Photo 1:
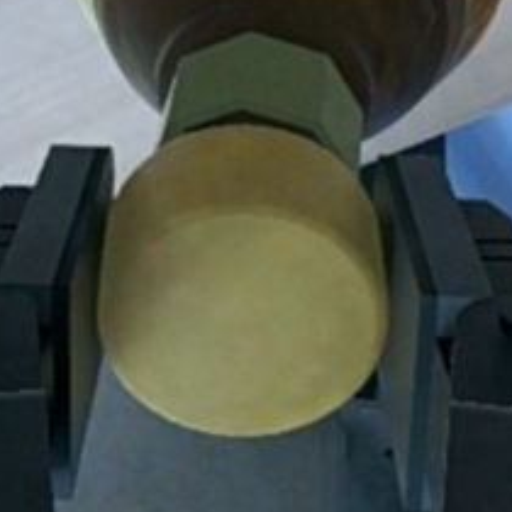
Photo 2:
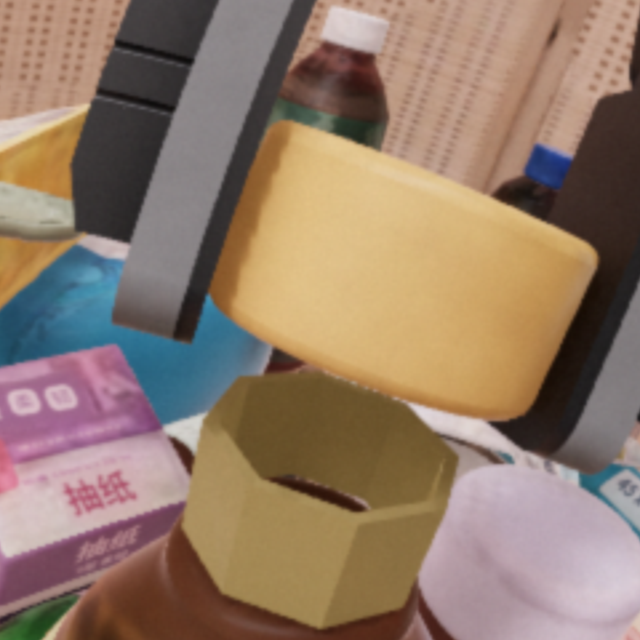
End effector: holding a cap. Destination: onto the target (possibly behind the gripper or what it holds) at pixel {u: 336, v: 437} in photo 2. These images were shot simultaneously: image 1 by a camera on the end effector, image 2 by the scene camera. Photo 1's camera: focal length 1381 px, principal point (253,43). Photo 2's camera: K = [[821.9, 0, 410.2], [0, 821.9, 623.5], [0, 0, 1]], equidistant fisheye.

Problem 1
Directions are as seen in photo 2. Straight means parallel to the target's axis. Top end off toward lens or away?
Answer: away

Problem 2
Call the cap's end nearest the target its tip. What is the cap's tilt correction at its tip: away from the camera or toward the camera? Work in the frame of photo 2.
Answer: The tip needs 12° away from the camera.

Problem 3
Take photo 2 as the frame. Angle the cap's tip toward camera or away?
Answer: away

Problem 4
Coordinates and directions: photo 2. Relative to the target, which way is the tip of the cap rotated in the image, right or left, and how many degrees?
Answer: Left, 4 degrees
